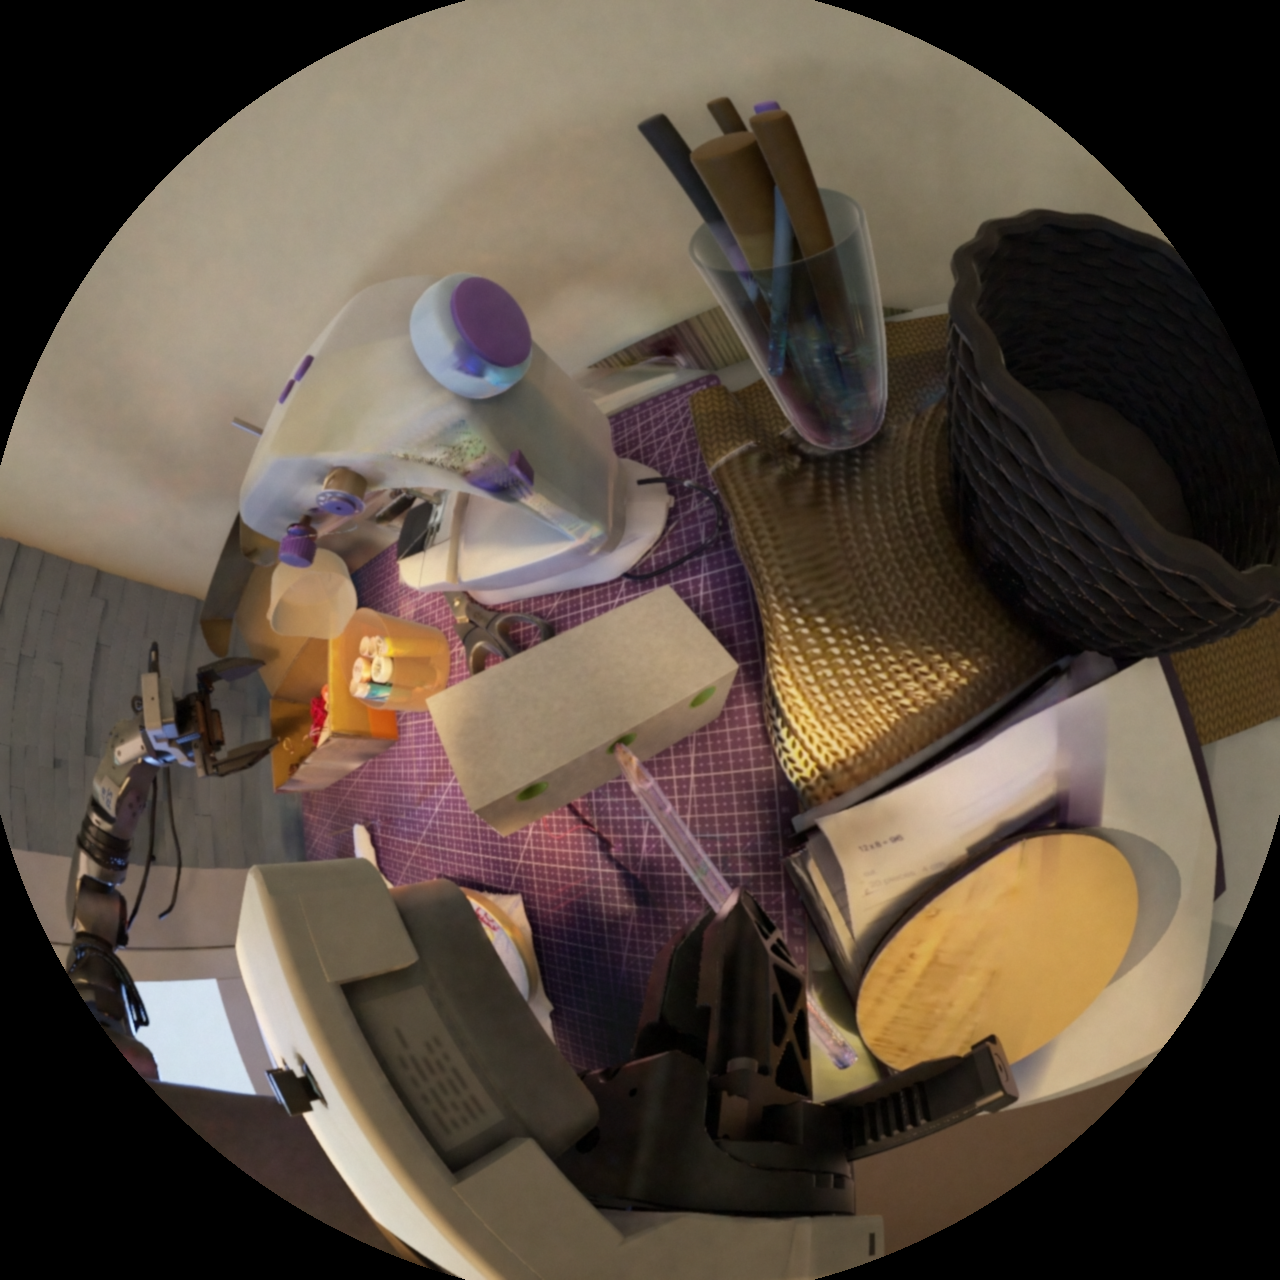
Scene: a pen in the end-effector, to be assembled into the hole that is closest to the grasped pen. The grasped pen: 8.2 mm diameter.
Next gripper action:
Move the pen 2 mm right and 10 mm to the far side. Then guide it straight in.

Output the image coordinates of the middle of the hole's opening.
(621, 743)

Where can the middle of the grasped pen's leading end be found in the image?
(615, 743)

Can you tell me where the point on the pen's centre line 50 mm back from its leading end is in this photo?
(696, 862)

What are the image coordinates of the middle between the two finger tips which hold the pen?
(727, 899)

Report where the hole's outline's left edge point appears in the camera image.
(608, 752)

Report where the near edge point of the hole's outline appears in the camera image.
(618, 739)

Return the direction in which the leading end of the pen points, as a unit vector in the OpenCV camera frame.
[-0.53, -0.70, 0.47]

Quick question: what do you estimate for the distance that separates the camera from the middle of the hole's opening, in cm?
17.3 cm

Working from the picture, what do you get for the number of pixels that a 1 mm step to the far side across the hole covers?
0.9

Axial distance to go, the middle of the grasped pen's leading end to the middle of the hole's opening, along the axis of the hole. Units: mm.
2 mm

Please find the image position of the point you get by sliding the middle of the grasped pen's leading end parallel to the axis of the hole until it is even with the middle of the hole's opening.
(612, 738)

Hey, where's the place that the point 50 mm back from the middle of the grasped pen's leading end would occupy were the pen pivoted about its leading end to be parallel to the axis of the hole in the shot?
(696, 862)
